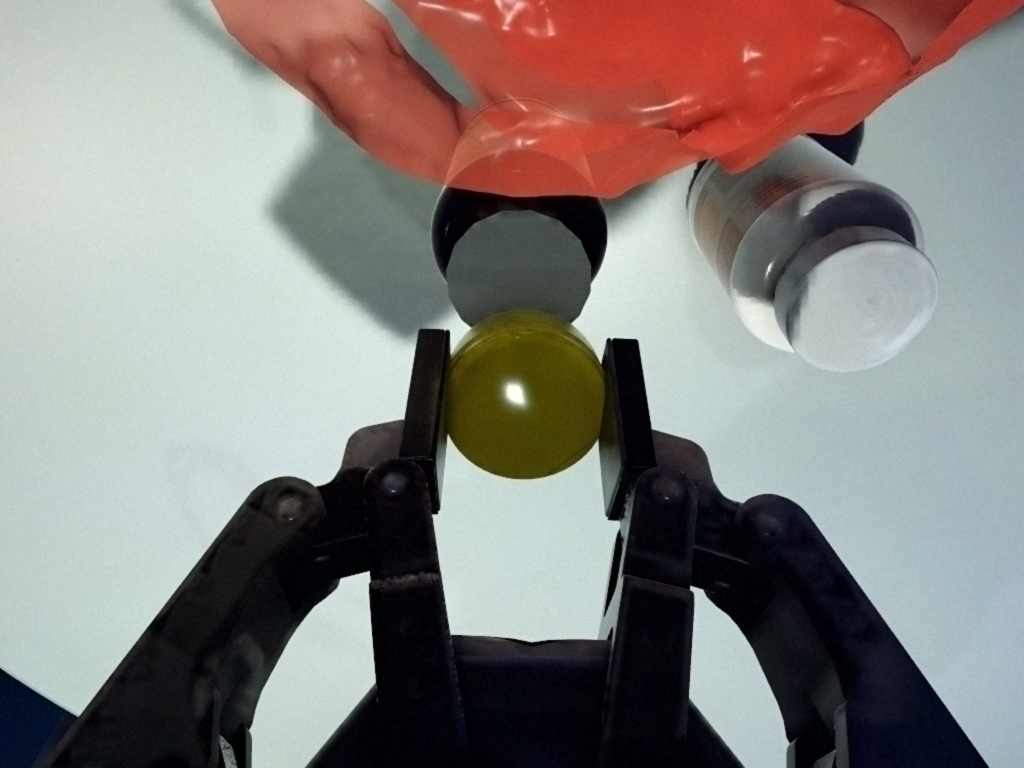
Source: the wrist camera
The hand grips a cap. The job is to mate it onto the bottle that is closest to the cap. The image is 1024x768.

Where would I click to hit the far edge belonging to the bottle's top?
[519, 345]
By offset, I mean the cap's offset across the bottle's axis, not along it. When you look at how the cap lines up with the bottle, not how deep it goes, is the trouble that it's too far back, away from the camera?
Yes
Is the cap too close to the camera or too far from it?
Too far
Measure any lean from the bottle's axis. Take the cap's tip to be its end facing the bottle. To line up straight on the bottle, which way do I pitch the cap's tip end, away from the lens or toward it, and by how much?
Toward the lens, 8°
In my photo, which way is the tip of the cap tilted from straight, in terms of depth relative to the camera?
Away from the camera
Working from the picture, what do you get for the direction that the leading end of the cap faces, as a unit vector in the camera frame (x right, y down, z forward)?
[-0.01, -0.42, 0.91]
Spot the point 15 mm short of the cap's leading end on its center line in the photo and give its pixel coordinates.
[525, 410]
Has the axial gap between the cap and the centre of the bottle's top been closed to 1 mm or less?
no
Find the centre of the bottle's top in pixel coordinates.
[518, 281]
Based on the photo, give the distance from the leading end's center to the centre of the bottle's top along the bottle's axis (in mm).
9.4 mm
